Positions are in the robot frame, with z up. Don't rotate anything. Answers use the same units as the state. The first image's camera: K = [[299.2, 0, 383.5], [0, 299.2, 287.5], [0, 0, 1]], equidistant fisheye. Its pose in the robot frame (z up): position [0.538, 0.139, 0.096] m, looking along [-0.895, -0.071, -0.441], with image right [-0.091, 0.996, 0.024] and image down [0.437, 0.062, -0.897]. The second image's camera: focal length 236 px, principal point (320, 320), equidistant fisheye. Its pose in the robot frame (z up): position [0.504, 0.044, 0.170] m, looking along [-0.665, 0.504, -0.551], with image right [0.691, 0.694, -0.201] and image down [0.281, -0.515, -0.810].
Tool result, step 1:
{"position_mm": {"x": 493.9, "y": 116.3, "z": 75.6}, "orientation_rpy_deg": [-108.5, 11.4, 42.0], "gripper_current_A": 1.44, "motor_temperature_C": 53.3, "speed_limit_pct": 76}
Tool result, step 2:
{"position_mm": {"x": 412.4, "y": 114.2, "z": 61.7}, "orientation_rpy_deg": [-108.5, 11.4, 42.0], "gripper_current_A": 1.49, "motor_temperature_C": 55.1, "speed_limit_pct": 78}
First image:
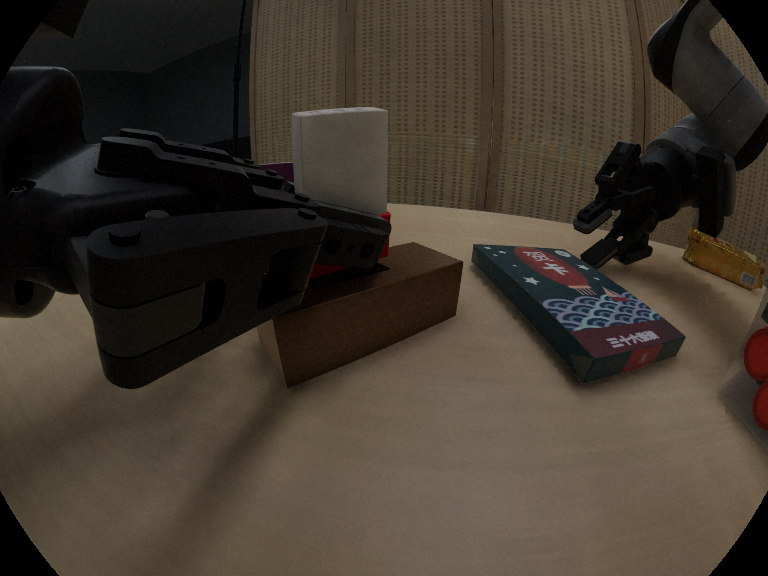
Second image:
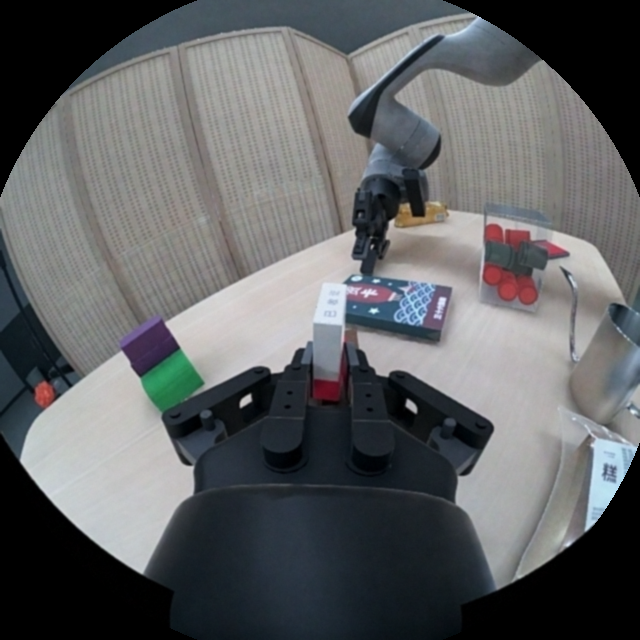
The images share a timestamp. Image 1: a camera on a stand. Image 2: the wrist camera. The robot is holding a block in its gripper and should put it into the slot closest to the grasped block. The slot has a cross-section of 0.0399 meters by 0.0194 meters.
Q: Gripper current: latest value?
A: 1.49 A

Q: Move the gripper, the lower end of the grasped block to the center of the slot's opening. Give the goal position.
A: {"x": 413.4, "y": 114.6, "z": 54.8}
